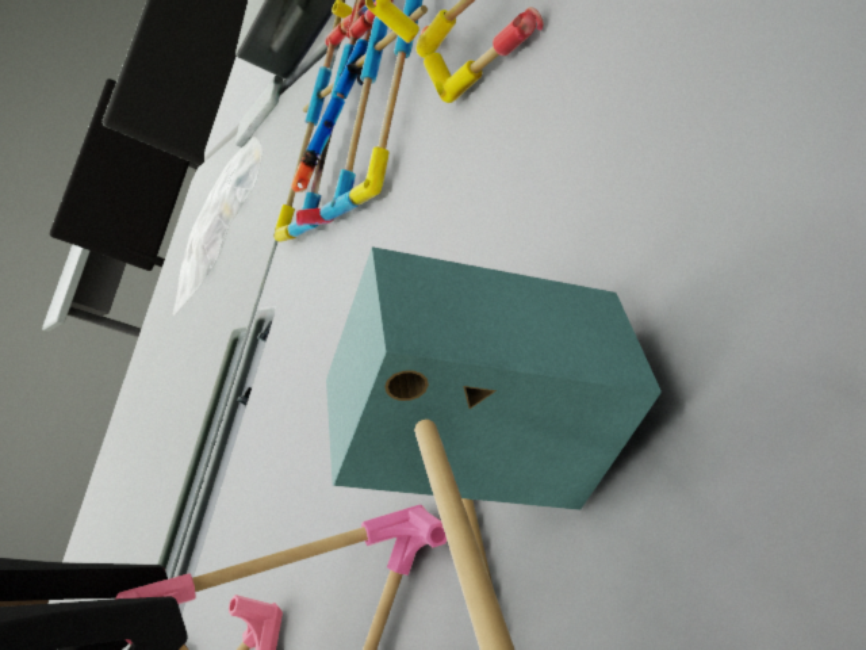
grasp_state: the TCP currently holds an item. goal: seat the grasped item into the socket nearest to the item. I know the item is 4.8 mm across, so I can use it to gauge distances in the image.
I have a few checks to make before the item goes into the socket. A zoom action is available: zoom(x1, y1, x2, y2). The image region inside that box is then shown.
zoom(280, 290, 550, 560)
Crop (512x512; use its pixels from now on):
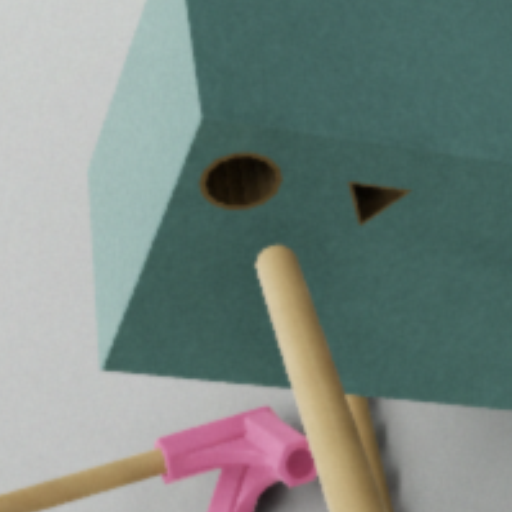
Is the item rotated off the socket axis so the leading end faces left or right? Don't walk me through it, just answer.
left
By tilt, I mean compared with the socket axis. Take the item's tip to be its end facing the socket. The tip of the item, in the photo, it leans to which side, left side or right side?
left
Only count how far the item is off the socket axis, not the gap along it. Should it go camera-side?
No.
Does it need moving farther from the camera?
Yes.
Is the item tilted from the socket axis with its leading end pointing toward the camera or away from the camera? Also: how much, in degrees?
20° away
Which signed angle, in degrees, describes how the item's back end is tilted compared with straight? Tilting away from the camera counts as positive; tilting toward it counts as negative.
-20°
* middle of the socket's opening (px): (240, 181)
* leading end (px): (276, 262)
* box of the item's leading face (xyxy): [255, 243, 296, 280]
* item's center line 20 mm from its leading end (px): (305, 352)
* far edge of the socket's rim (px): (244, 205)
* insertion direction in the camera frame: [-0.13, -0.66, 0.74]
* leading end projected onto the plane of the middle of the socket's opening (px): (258, 159)
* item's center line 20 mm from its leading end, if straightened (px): (300, 404)
